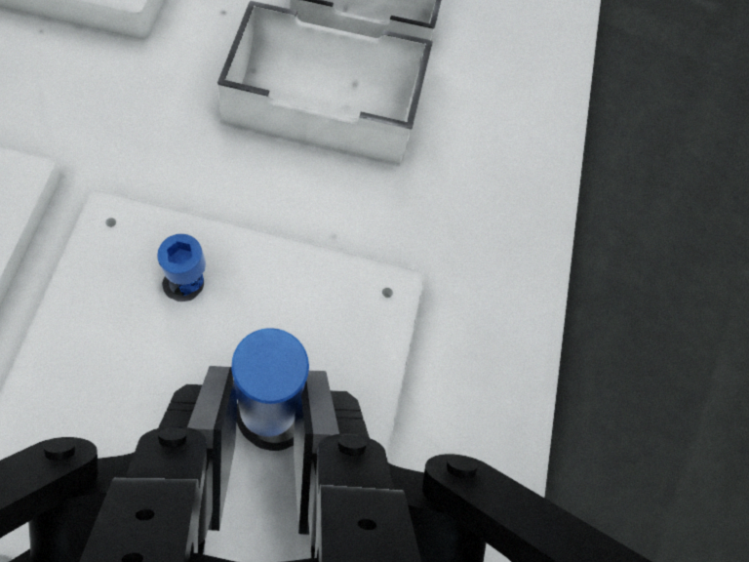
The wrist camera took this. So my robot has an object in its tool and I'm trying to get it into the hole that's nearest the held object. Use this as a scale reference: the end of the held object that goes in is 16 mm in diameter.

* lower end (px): [268, 408]
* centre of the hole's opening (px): [275, 412]
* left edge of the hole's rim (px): [244, 411]
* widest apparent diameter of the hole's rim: 61 px
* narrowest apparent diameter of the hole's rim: 60 px
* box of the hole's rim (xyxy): [244, 382, 305, 442]
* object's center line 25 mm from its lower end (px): [268, 389]
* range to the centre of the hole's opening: 18.4 cm
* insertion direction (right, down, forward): [-0.02, 0.37, 0.93]
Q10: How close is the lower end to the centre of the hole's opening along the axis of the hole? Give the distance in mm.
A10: Hard to tell from nearly end-on: roughly 0 to 13 mm. A look from the side would help.
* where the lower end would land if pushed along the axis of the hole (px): [268, 411]
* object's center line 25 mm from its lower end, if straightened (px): [268, 383]
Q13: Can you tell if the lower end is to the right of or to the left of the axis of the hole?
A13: left
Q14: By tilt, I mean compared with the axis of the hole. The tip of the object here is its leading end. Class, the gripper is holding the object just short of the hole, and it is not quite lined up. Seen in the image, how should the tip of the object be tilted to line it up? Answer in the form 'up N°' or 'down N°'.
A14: down 3.7°
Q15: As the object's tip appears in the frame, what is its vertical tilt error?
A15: Tip tilted up
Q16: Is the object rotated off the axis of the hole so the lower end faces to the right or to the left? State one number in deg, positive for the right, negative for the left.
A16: 0.1
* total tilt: 3.7°
